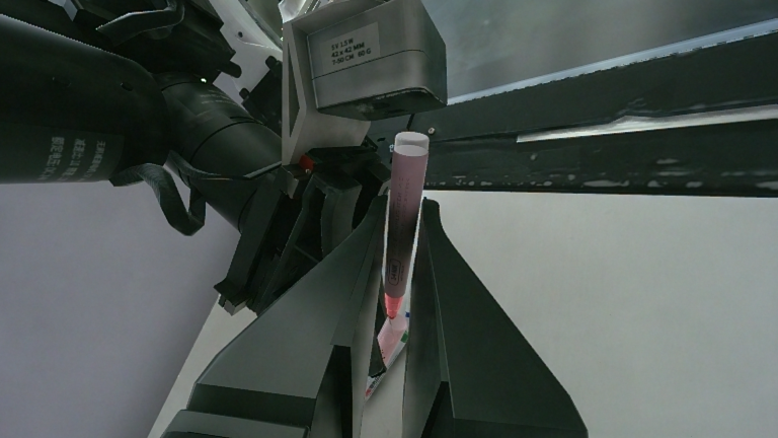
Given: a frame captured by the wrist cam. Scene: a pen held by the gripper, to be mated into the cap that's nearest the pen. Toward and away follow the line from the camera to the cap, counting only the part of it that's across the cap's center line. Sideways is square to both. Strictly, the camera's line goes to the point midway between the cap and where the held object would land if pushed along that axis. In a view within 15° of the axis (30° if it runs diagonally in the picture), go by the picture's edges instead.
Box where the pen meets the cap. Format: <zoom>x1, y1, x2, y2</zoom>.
<zoom>350, 250, 460, 360</zoom>
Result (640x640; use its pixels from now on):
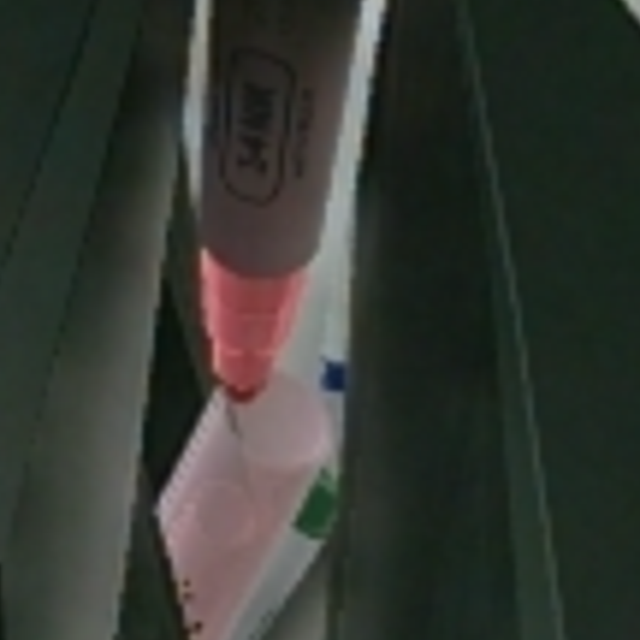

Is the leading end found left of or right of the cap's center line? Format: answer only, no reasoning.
left
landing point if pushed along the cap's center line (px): (235, 404)
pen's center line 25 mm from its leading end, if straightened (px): (329, 219)
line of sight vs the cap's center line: 44.1°
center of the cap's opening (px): (275, 415)

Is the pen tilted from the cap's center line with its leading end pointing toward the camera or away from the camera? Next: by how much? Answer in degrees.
away, 14.3°

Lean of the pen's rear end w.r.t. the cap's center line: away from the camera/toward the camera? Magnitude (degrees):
toward, 14.3°
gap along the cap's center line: 0.8 mm

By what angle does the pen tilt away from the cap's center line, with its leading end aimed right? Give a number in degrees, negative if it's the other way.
11.0

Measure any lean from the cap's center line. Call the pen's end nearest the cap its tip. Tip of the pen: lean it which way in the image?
Left
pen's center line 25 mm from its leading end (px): (256, 239)
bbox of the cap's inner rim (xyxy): [225, 370, 325, 464]
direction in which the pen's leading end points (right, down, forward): [-0.06, 0.81, 0.58]
